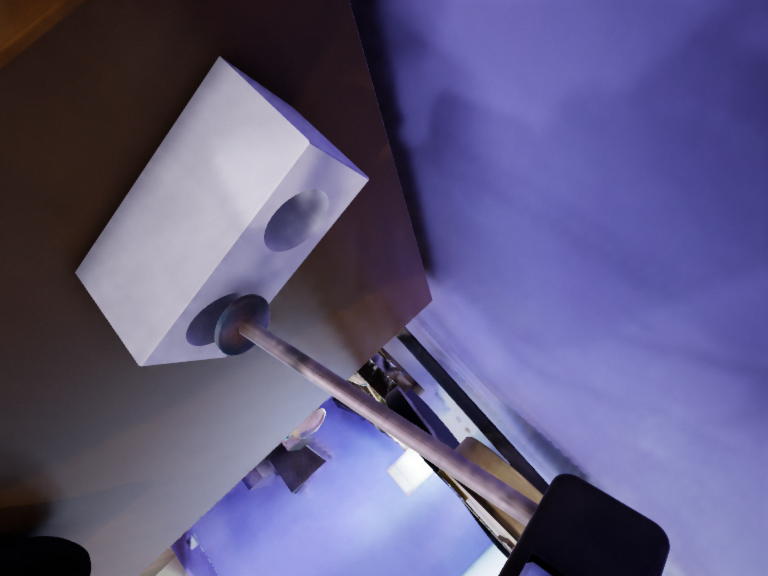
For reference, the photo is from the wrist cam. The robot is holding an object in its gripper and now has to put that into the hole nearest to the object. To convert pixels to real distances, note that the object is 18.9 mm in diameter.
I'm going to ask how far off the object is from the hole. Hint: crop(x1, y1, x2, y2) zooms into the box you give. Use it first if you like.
crop(0, 190, 380, 570)
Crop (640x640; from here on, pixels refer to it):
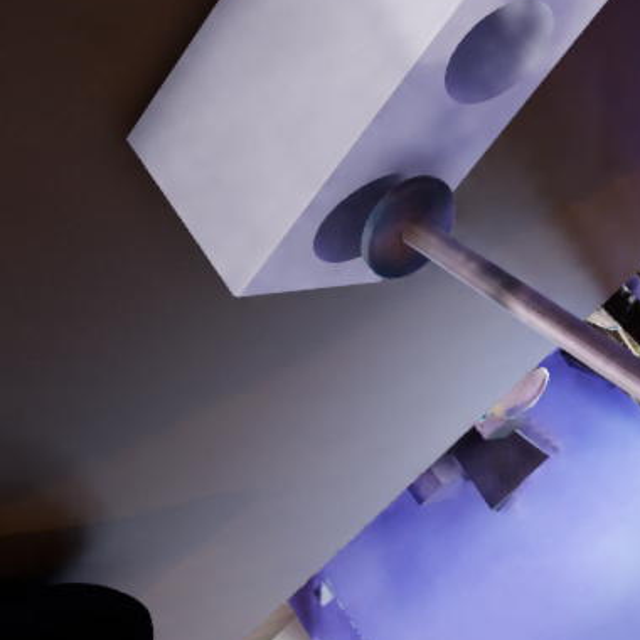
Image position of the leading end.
(406, 224)
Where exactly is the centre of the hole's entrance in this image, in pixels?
(372, 218)
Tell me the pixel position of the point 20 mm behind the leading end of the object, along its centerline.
(490, 280)
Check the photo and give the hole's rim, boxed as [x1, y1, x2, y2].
[313, 172, 426, 262]
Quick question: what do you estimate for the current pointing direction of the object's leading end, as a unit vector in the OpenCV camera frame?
[-0.80, -0.41, 0.45]
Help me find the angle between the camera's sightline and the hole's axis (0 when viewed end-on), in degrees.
62
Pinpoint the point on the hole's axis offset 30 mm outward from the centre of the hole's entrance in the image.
(477, 351)
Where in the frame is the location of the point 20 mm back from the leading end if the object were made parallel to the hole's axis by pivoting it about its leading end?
(476, 311)
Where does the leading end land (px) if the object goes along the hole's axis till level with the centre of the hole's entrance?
(392, 207)
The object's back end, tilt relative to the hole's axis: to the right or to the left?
right
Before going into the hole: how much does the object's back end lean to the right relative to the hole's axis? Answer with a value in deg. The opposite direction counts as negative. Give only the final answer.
+13
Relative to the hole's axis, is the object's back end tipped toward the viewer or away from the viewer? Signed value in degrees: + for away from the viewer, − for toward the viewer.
-14
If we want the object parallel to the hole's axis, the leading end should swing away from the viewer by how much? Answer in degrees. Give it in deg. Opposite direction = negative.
-14
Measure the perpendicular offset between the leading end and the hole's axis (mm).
4
